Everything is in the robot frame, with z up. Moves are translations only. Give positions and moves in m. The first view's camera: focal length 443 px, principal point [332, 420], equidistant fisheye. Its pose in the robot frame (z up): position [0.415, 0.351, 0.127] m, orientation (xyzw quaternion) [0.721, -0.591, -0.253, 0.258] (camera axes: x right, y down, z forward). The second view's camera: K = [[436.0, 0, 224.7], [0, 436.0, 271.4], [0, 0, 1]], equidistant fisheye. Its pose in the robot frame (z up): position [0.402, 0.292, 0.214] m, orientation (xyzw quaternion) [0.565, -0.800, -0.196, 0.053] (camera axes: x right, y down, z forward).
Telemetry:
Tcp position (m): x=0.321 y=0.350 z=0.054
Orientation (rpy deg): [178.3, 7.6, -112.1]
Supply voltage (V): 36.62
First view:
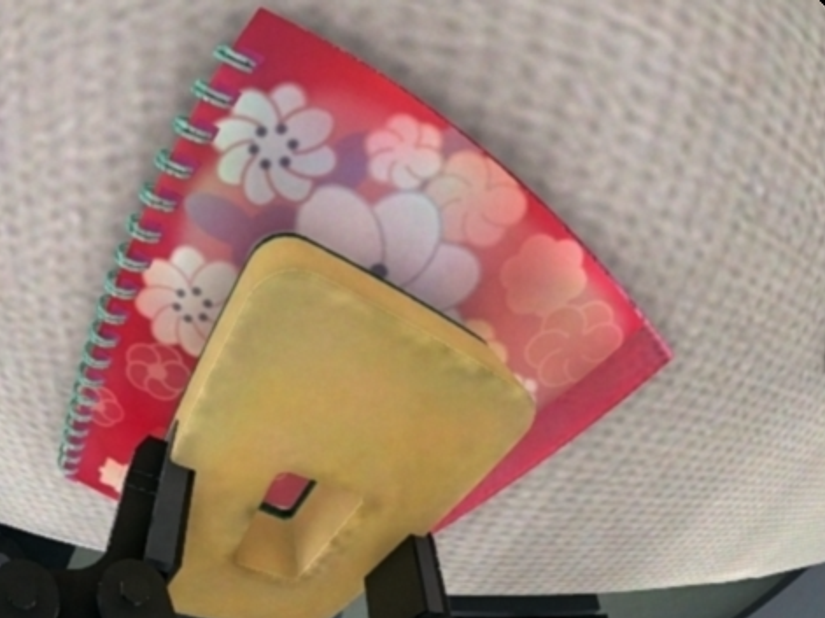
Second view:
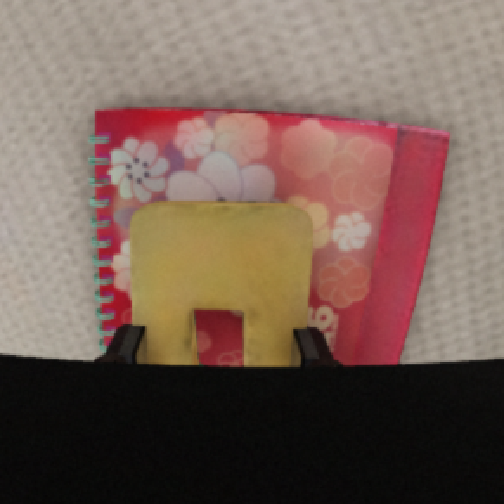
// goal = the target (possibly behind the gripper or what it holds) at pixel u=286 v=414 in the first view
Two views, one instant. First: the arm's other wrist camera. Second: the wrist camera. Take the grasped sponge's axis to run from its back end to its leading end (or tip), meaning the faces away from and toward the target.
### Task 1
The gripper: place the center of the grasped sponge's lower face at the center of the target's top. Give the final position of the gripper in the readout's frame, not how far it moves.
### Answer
x=0.311 y=0.354 z=0.028
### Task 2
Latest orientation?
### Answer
[178.3, 7.6, -112.1]
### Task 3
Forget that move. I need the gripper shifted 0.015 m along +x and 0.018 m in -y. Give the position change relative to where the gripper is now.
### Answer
x=0.015 y=-0.018 z=0.000
